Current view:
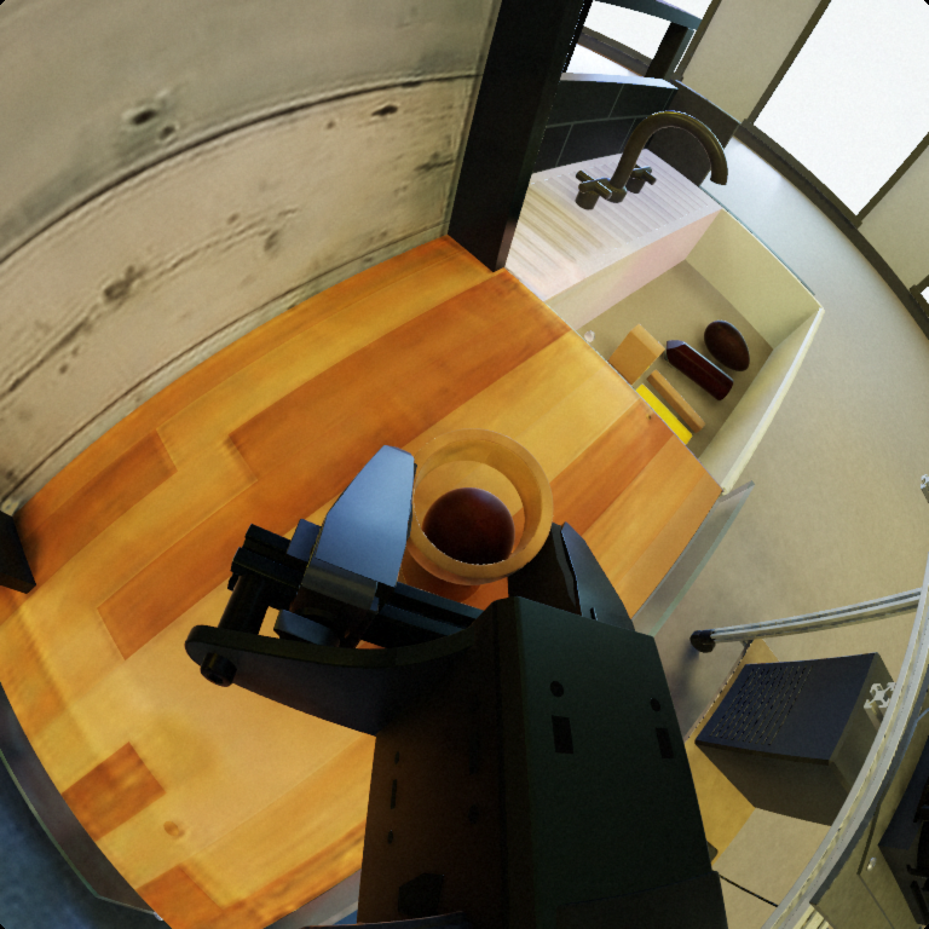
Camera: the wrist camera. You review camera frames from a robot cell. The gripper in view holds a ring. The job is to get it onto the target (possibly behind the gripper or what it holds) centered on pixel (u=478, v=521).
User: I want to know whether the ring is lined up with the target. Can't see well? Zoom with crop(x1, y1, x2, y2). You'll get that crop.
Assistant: crop(380, 410, 570, 600)
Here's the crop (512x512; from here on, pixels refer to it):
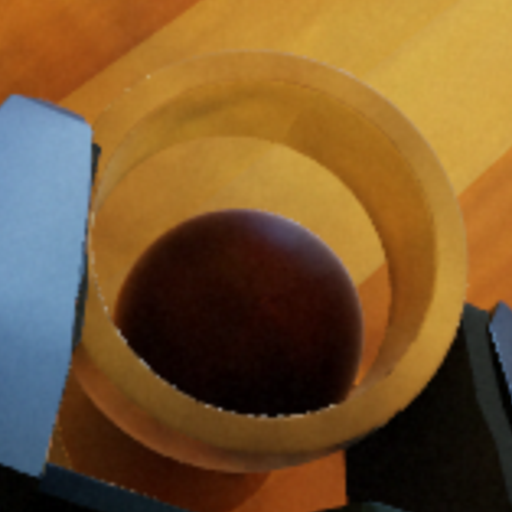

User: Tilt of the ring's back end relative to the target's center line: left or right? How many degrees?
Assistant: 0 degrees

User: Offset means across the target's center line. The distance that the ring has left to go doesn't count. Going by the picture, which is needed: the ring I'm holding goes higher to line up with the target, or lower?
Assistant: lower

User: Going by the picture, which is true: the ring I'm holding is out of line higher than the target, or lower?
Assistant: higher

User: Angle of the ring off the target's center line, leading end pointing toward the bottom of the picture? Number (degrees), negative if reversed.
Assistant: -1

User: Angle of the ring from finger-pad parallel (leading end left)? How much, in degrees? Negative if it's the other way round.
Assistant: -13

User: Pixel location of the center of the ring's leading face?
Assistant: (238, 282)

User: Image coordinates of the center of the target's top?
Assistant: (266, 300)

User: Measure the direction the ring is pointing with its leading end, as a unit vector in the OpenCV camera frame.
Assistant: [-0.17, 0.36, 0.92]

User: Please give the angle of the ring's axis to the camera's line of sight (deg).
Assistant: 18 degrees

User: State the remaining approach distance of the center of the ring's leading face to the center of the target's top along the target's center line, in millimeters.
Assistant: 3.0 mm

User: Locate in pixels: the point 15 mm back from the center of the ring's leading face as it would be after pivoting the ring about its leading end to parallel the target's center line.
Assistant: (268, 240)

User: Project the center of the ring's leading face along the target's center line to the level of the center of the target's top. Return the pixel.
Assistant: (233, 289)
